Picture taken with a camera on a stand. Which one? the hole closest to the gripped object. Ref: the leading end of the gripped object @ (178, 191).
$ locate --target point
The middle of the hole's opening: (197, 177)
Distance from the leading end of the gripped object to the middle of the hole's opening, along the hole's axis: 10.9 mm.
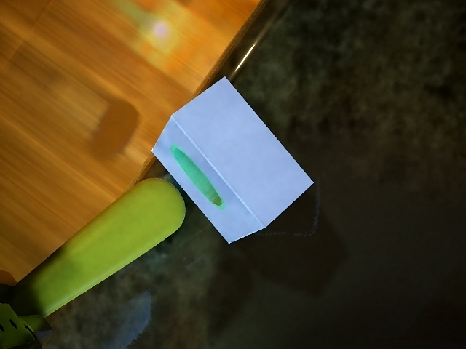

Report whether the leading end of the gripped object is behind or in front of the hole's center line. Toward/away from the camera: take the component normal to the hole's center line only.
in front
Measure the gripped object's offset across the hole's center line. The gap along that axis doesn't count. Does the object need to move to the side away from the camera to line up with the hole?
Yes
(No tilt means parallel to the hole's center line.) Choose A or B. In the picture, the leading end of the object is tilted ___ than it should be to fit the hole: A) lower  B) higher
A
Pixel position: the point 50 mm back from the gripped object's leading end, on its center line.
(67, 272)
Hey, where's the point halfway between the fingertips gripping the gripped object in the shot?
(5, 322)
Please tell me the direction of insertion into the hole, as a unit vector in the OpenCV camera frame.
[0.70, -0.59, 0.40]
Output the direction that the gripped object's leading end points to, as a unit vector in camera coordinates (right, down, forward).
[0.73, -0.55, 0.40]
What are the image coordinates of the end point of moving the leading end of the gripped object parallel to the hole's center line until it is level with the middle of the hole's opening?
(198, 174)
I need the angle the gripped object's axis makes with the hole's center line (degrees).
3°
